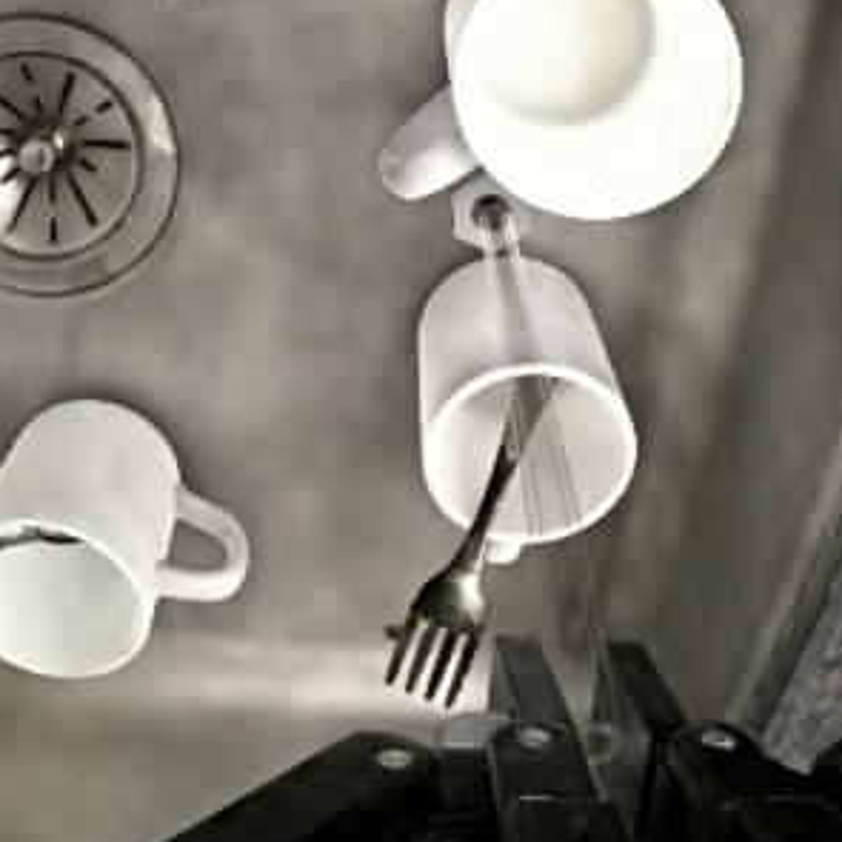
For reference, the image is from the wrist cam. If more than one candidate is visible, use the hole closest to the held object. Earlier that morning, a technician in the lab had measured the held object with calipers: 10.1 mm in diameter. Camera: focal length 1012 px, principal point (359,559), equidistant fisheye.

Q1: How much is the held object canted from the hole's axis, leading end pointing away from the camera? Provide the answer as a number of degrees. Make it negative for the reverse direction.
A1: 0

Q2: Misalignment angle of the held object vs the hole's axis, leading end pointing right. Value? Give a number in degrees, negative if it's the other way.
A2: 1

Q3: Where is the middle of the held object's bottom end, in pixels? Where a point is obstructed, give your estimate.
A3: (494,220)

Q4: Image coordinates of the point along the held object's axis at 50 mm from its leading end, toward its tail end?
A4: (508,286)

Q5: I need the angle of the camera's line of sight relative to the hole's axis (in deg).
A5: 21°

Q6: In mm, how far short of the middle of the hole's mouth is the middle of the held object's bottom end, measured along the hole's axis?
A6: Hard to tell from this far: roughly 0 to 22 mm. A closer look would settle it.

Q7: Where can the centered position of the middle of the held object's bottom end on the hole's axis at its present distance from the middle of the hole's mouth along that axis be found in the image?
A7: (491,215)

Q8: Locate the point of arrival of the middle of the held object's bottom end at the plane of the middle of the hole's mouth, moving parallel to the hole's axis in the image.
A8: (494,218)

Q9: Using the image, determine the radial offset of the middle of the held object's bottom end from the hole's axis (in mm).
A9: 2 mm
